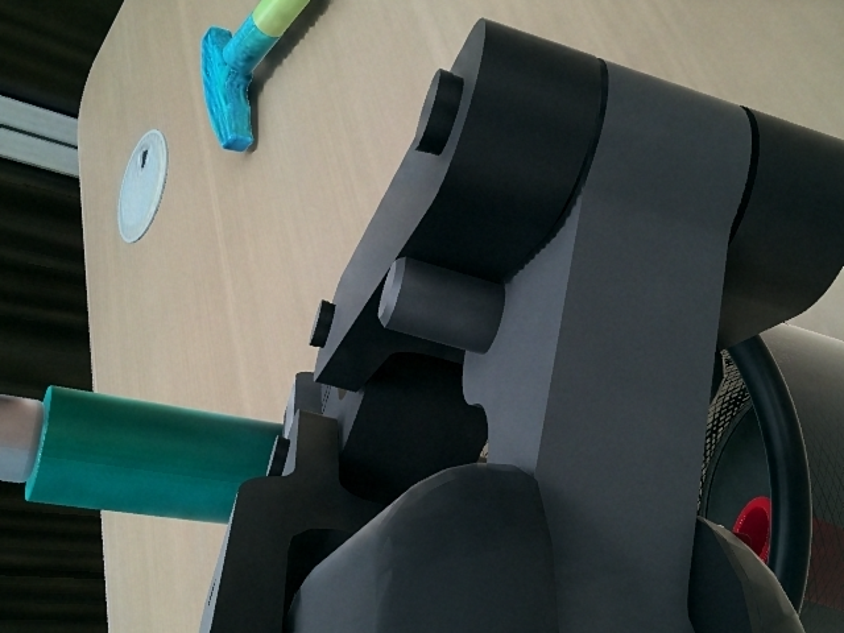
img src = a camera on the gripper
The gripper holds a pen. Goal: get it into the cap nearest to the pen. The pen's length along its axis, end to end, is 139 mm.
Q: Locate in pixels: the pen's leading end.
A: (748, 543)
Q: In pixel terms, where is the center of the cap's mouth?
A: (750, 537)
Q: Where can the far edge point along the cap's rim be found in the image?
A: (736, 532)
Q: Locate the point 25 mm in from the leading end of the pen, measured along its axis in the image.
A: (642, 528)
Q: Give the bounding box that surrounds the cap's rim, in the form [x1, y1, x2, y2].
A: [733, 506, 767, 567]
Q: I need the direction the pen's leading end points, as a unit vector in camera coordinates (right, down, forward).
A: [0.89, 0.20, 0.40]
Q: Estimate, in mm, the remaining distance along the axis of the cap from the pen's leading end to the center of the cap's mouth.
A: 3.5 mm
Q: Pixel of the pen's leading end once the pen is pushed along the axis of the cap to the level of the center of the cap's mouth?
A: (765, 549)
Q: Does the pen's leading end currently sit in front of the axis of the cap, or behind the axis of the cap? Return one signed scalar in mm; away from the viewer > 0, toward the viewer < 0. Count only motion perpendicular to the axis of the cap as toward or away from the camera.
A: -7.3
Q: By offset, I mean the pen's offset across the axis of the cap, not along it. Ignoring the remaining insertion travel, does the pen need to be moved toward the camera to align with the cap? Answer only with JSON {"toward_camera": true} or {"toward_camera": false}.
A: {"toward_camera": false}
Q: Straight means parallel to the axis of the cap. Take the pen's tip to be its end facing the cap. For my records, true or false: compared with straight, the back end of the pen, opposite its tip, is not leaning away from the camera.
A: True
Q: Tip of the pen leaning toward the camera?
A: No
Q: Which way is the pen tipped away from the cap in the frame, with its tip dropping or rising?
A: rising
